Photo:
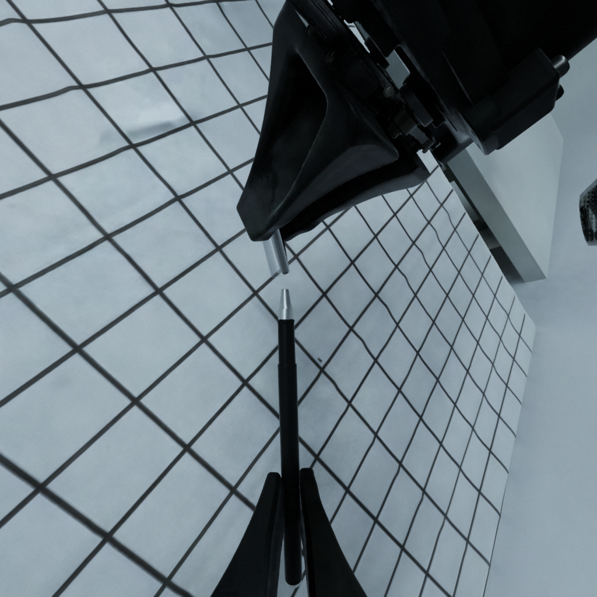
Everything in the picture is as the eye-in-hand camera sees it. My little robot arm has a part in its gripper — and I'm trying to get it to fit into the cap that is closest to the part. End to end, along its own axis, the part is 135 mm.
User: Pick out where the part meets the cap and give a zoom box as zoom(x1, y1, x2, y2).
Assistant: zoom(250, 260, 350, 360)
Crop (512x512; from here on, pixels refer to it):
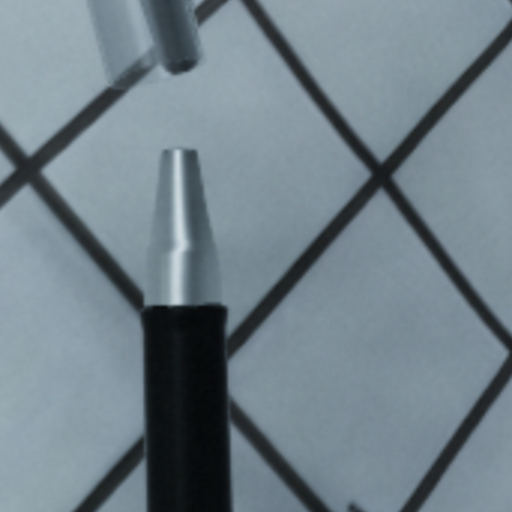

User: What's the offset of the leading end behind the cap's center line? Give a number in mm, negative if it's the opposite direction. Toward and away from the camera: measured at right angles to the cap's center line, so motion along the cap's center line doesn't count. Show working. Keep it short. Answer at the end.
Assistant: Leading end at (178, 149), cap at (157, 73)
Gap along the axis ≈ 7.3 mm
Pushed straight in, it lands at (160, 77)
Its miss has a component of 4.0 px away from the viewer
Scale that way ≈ 1.7 px/mm
Offset = 4.0 / 1.7 = 2.4 mm
Answer: 2.4

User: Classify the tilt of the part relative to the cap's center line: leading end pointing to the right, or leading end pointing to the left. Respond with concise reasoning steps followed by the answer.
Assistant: Leading end at (178, 149)
30 mm back along its center line: (188, 461)
If it were straight, that would be at (257, 450)
The difference has a component of 69.4 px to the left
At about 10.47 px/mm, that's 69.4 / 10.47 = 6.6 mm
Its back end leans asin(6.6 / 30) = 13° that way, so its leading end points to the right
Answer: Right

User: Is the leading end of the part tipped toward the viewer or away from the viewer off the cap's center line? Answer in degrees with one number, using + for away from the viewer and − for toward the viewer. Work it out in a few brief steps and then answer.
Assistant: If it were straight, the part would be seen about 84° from end-on
It's seen about 83° from end-on
Its back end leans 84 - 83 = 1° toward the viewer, so its leading end points away from the viewer
Answer: 1

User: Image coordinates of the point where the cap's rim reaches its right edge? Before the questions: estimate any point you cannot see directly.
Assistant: (202, 61)

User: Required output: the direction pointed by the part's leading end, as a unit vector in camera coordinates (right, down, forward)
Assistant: [-0.03, -1.00, 0.09]

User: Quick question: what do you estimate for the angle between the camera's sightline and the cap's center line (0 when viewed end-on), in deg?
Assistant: 80 deg

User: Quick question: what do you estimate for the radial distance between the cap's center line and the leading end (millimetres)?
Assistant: 2.4 mm
